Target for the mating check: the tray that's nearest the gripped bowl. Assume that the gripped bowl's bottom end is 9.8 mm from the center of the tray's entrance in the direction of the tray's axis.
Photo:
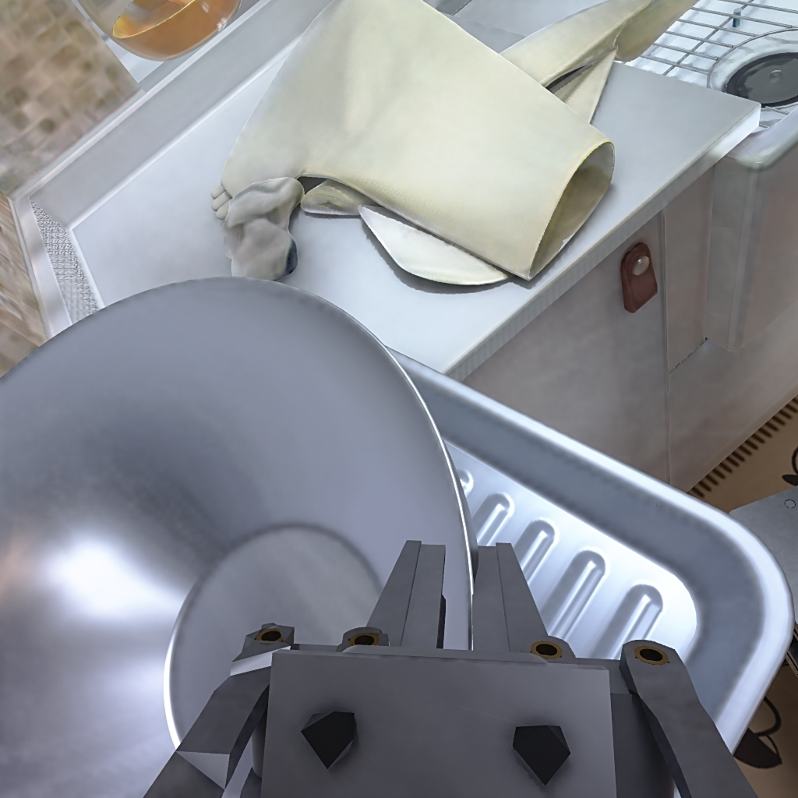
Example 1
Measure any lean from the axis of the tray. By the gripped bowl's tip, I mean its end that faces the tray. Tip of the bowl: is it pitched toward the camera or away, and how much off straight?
Away, 1.5°
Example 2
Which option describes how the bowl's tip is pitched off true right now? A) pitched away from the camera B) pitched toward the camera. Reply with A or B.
A
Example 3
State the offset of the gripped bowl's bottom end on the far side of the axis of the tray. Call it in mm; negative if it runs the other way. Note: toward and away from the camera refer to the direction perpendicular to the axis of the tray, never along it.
20.3
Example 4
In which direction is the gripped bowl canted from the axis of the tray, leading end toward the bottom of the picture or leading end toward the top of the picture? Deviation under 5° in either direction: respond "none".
none
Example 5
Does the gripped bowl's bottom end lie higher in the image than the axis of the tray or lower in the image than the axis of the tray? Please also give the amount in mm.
lower, 26.9 mm
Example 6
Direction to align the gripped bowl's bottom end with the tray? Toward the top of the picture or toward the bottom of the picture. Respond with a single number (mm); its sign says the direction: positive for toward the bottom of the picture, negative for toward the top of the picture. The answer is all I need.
-26.9
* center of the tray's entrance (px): (334, 610)
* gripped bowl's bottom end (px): (275, 650)
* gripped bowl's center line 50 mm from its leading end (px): (214, 640)
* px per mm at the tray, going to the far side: 1.6
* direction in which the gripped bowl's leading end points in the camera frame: [0.37, 0.44, 0.82]
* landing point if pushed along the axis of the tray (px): (285, 652)
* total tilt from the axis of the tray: 3.2°
